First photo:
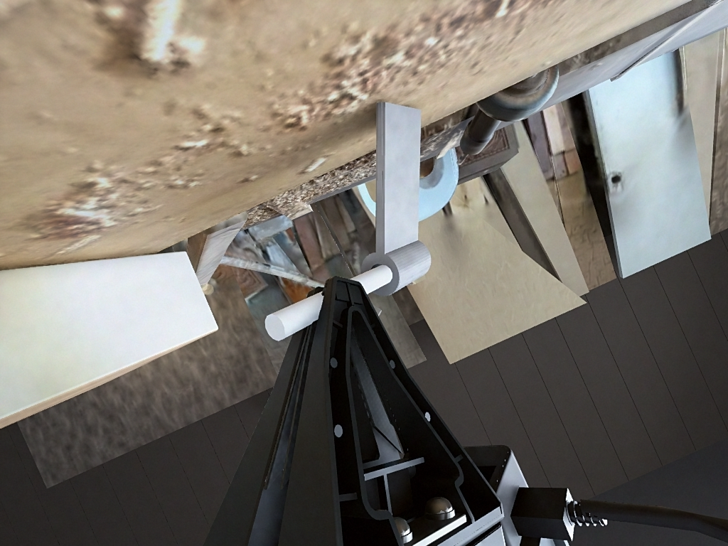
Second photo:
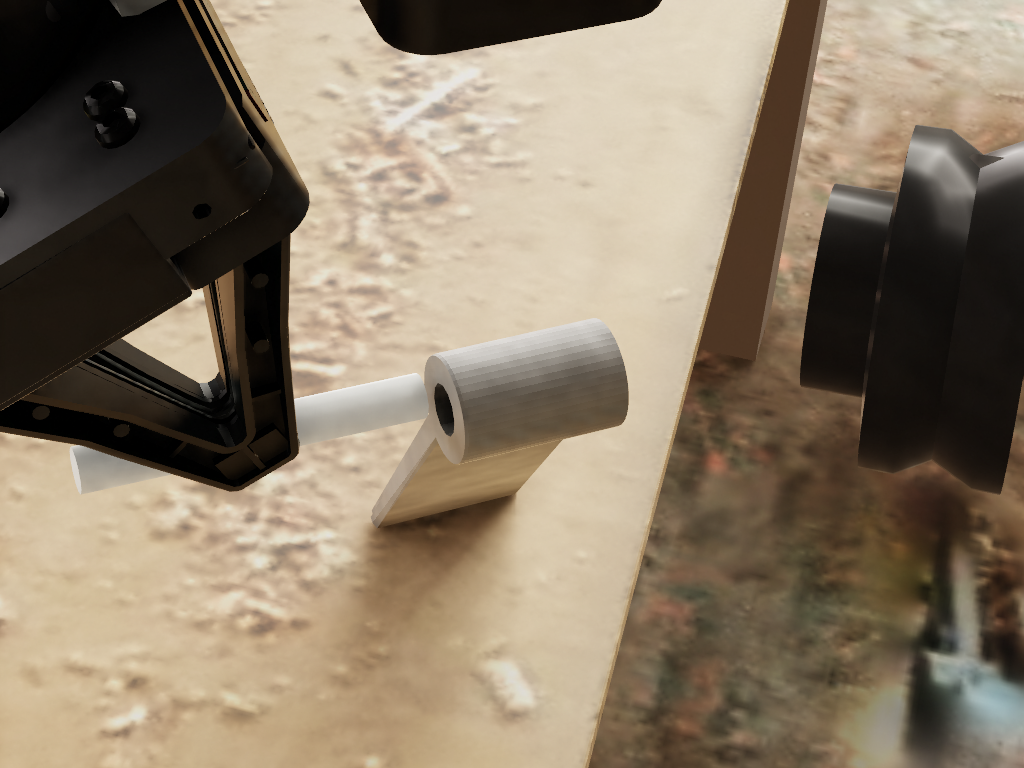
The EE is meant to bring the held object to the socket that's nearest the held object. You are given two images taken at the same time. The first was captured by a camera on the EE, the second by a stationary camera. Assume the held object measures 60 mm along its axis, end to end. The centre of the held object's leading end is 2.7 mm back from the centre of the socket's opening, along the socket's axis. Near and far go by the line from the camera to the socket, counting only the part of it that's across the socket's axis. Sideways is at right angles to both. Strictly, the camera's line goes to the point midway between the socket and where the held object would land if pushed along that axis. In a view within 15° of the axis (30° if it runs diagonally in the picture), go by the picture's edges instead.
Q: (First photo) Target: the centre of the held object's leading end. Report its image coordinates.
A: (383, 274)
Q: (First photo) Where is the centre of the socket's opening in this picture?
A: (379, 274)
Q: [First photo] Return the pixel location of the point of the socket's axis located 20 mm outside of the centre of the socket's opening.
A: (351, 288)
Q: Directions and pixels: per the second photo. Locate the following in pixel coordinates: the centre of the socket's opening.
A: (444, 409)
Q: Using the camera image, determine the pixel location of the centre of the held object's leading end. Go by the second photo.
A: (420, 395)
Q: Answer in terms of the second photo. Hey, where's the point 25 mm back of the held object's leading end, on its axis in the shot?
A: (281, 426)
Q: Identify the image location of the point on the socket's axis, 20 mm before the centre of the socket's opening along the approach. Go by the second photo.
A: (333, 435)
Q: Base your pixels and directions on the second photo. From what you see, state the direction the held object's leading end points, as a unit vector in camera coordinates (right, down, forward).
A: [0.93, -0.20, 0.31]
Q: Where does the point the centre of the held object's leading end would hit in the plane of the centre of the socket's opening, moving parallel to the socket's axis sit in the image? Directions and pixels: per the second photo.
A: (435, 392)
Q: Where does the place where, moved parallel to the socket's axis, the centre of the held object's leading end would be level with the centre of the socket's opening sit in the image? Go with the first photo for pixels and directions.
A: (387, 272)
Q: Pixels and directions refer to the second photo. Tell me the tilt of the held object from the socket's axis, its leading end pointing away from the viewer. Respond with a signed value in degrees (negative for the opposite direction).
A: -1
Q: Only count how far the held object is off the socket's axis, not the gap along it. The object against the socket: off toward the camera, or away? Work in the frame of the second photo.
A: away
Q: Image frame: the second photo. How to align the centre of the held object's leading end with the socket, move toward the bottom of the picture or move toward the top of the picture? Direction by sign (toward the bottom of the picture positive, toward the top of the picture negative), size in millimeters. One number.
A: 3
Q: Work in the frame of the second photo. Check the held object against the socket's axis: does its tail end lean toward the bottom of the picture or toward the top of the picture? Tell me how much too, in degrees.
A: 1 deg up
